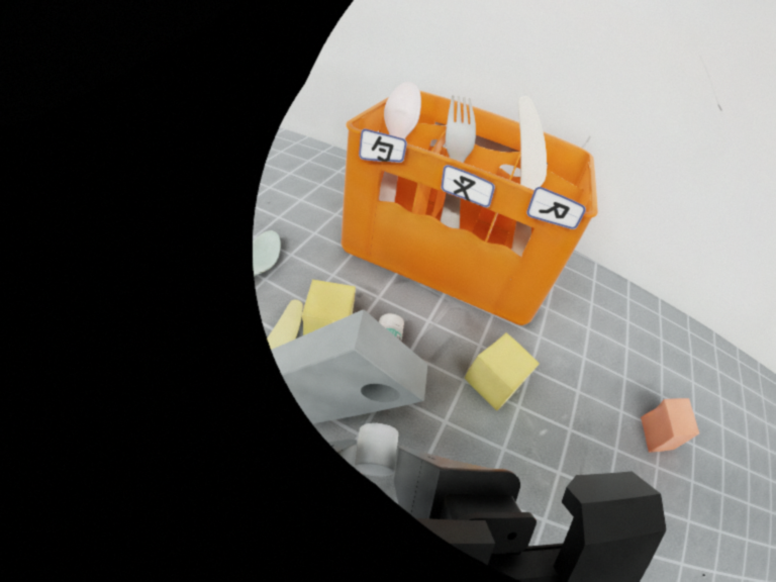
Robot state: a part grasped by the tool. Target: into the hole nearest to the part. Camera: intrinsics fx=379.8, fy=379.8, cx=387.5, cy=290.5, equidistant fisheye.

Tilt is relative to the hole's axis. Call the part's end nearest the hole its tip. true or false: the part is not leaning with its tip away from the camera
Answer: false
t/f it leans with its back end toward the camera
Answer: true
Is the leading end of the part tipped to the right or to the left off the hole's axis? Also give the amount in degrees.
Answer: left, 1.1 degrees
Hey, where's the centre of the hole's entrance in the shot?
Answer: (380, 393)
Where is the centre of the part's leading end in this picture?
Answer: (379, 431)
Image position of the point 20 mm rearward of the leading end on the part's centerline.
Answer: (373, 468)
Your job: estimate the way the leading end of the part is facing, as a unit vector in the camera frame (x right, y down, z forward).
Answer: [0.11, -0.69, 0.72]
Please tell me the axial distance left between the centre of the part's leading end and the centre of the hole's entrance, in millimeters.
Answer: 22 mm
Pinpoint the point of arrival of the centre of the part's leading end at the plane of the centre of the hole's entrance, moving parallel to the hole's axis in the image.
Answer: (385, 394)
